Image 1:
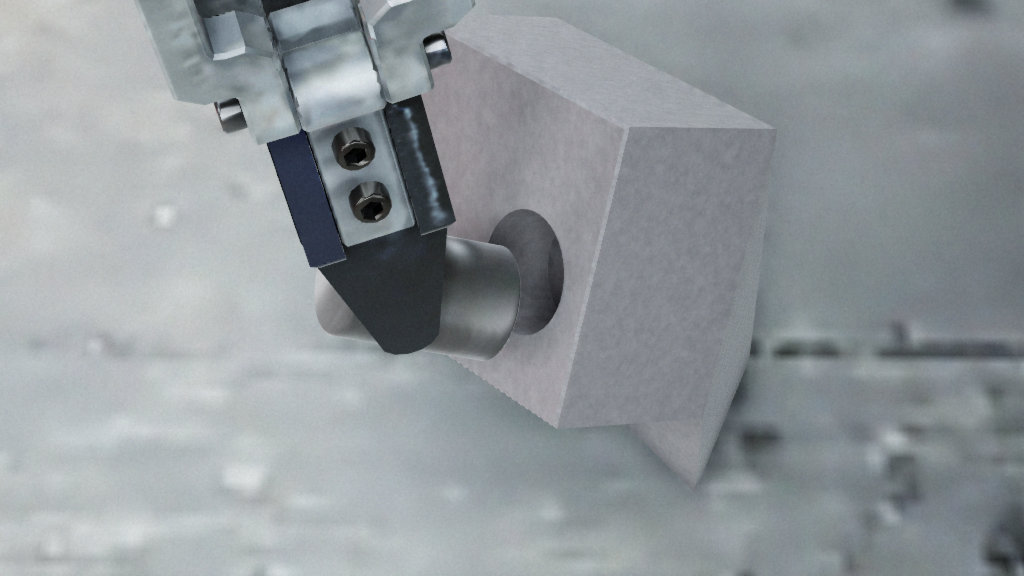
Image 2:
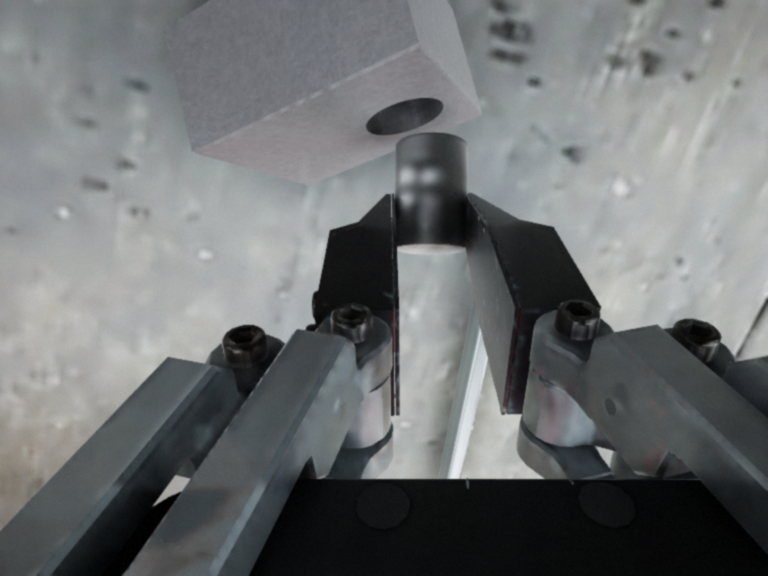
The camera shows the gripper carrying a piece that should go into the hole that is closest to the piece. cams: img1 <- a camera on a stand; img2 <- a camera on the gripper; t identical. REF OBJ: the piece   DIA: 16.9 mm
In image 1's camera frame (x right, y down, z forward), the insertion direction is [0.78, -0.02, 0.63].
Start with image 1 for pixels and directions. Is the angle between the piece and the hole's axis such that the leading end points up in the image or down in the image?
down
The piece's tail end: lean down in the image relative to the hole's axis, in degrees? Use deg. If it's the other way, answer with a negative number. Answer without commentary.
-10
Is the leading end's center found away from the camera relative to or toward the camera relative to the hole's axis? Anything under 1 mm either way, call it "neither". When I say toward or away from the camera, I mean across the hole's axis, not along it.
toward
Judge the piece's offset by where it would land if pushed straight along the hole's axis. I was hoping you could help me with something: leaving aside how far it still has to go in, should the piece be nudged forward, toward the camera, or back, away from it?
back
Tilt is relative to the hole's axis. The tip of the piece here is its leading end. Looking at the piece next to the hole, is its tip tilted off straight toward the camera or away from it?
Its tip is tilted off toward the camera.
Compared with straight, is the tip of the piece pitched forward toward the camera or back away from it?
The tip is pitched forward toward the camera.
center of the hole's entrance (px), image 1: x=523, y=272
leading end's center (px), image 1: x=494, y=303
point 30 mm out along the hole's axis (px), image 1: x=358, y=276
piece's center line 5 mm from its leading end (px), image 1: x=464, y=298
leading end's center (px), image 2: x=431, y=144
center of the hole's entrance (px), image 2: x=404, y=117
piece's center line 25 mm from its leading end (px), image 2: x=430, y=249
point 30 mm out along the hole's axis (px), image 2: x=437, y=240
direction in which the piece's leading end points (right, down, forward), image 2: [0.02, -1.00, 0.07]
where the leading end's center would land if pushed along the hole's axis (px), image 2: x=423, y=115
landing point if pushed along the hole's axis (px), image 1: x=533, y=302
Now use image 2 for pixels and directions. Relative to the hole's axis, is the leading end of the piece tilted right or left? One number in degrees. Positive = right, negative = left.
15
